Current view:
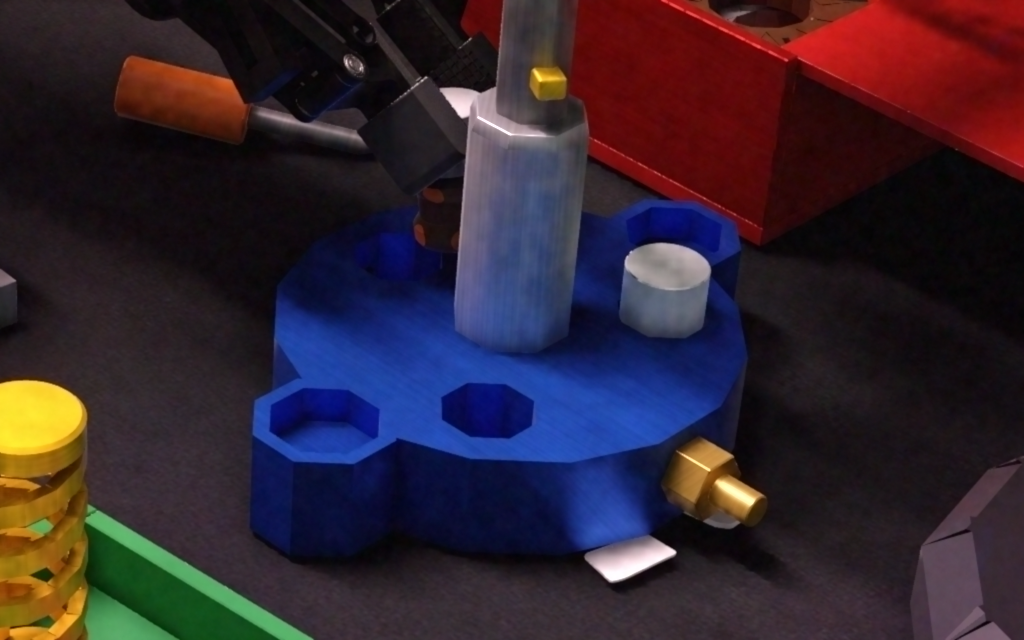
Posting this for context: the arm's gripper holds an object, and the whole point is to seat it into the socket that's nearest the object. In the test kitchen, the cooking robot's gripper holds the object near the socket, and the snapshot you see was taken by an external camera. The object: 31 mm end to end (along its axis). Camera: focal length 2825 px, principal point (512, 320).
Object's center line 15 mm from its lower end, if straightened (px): (461, 177)
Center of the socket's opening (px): (398, 256)
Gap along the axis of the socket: 5.8 mm
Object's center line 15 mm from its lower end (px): (450, 173)
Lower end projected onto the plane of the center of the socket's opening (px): (455, 259)
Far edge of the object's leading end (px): (458, 219)
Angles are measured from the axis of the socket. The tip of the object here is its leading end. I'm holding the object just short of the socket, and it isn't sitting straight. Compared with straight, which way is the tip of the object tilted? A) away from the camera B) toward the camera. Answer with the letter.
B
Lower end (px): (457, 237)
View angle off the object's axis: 65°
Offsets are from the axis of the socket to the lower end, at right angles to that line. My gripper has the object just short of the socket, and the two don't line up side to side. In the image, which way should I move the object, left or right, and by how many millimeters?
Left, 12.2 mm
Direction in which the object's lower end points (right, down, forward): [0.08, 0.89, 0.45]
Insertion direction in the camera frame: [-0.08, 0.83, 0.55]
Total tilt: 11°
